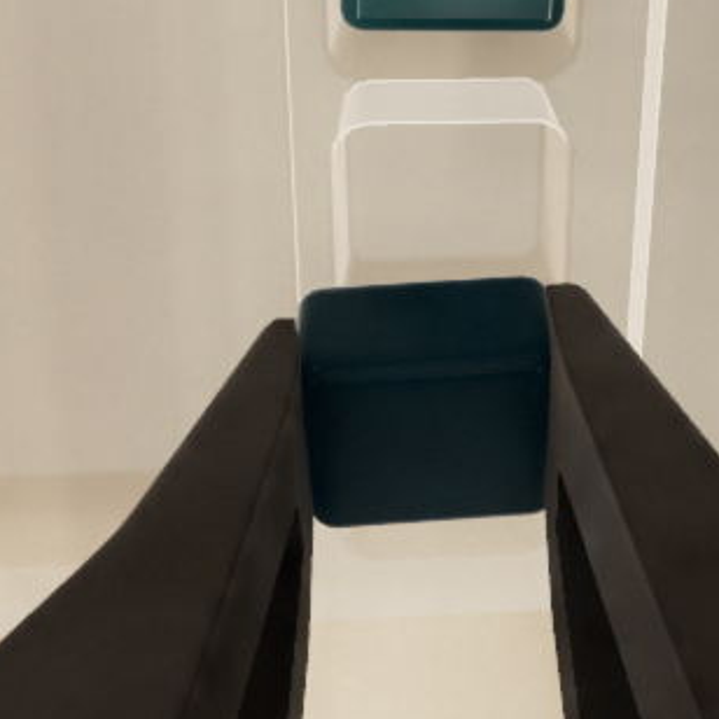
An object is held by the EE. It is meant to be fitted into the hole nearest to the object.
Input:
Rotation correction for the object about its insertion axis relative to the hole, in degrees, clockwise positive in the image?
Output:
+3

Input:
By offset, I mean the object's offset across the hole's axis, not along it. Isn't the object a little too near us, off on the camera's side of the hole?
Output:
No

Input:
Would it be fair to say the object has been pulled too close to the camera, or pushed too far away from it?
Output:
pushed

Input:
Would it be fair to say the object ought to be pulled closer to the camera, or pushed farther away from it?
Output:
pulled

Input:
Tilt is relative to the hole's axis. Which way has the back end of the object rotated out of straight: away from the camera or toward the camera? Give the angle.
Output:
Away from the camera, 11°

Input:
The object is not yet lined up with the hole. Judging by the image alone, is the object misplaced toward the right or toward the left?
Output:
Toward the left

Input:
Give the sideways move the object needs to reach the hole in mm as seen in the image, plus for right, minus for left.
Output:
+3.0 mm
